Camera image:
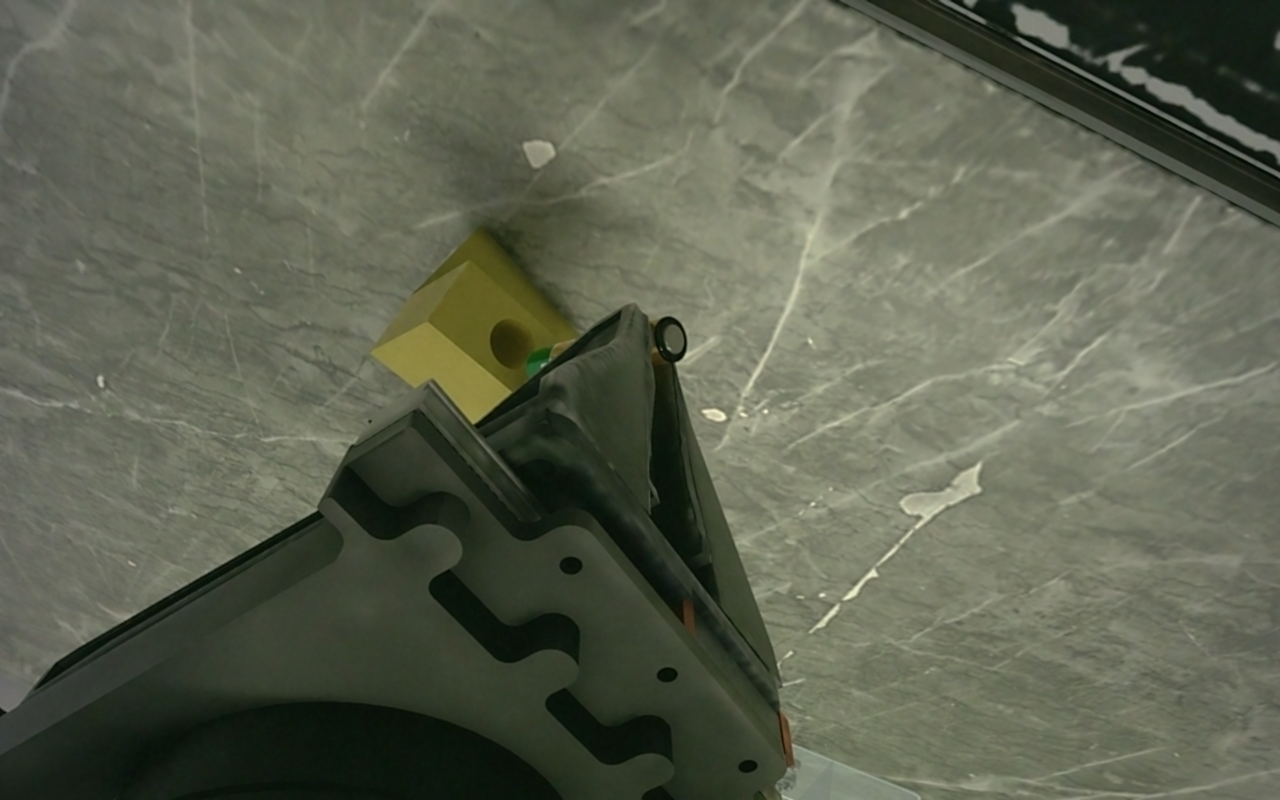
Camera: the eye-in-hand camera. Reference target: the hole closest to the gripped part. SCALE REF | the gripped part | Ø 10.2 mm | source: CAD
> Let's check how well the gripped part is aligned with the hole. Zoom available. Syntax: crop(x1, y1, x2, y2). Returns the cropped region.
crop(460, 250, 670, 460)
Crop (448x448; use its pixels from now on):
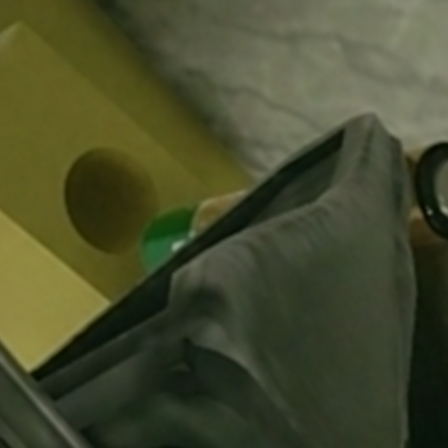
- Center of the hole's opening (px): (112, 200)
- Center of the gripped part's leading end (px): (166, 255)
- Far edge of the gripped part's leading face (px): (195, 243)
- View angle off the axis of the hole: 34°
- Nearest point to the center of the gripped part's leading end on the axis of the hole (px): (146, 186)
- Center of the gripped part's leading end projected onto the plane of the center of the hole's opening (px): (131, 267)
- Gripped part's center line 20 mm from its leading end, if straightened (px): (267, 219)
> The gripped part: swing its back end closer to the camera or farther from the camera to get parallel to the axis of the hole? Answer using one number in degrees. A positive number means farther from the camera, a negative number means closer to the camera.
-7
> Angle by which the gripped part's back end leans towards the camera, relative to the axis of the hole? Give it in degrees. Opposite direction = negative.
-7
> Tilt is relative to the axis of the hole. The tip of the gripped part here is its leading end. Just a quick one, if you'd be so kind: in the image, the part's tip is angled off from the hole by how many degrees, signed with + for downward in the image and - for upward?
-5°
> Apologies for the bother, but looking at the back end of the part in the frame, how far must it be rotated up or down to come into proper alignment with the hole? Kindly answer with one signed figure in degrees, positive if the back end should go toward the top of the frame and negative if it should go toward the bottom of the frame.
+5°
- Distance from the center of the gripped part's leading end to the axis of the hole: 8.4 mm
